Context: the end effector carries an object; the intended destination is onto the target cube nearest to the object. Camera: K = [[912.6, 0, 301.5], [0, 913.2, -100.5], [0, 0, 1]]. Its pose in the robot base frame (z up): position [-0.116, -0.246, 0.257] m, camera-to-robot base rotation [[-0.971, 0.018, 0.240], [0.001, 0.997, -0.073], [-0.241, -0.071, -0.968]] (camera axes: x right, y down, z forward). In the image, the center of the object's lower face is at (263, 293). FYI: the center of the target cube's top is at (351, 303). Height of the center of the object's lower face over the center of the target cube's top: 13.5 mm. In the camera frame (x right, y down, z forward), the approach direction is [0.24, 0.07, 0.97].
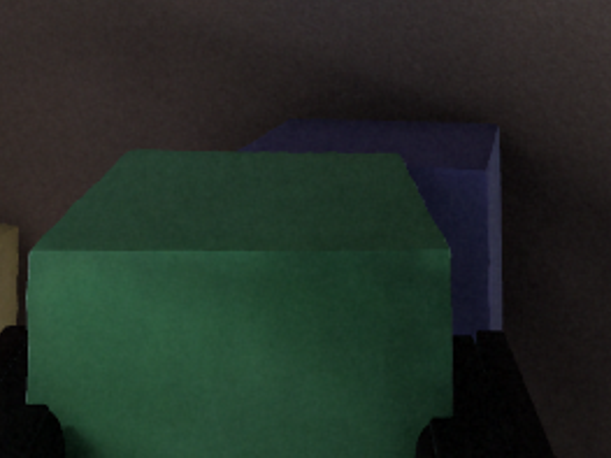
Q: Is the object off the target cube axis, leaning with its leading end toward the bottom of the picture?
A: no
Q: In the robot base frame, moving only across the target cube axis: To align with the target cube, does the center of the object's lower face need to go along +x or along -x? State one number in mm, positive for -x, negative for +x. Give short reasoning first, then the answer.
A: Move right ≈ 15.7 mm, along [-1.00, 0.00, 0.00]
Move toward the bottom of the picture ≈ 5.5 mm, along [0.00, 1.00, 0.00]
x: 15.7 × -1.0 + 5.5 × 0.0 = -15.7 mm
Answer: 15.7
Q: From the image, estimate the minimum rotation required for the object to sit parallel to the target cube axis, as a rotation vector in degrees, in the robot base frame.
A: [2, 13, 0]
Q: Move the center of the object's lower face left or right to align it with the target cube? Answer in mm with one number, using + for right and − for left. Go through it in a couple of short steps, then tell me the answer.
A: Leading end at (263, 293), target cube at (351, 303)
Gap along the axis ≈ 13.5 mm
Pushed straight on, it lands at (280, 271)
Its miss has a component of 70.6 px left
Scale that way ≈ 4.49 px/mm
Offset = 70.6 / 4.49 = 15.7 mm
Answer: 15.7
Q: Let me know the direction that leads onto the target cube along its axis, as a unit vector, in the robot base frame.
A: [0.00, 0.00, -1.00]
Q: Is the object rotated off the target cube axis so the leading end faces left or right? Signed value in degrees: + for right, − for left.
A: -13
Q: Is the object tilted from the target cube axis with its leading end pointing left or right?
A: left
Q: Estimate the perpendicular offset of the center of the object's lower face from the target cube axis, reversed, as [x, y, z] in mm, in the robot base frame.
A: [-15.7, 5.5, 0.0]
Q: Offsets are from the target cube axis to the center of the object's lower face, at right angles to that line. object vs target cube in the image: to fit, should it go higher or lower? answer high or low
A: low
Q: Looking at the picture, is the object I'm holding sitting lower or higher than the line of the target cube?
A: higher
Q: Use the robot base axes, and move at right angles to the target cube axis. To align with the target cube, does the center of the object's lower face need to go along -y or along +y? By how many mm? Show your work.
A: Move right ≈ 15.7 mm, along [-1.00, 0.00, 0.00]
Move toward the bottom of the picture ≈ 5.5 mm, along [0.00, 1.00, 0.00]
y: 15.7 × 0.0 + 5.5 × 1.0 = 5.5 mm
Answer: +y, 5.5 mm
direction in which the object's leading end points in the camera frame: [0.01, 0.04, 1.00]
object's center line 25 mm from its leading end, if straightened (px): (224, 341)
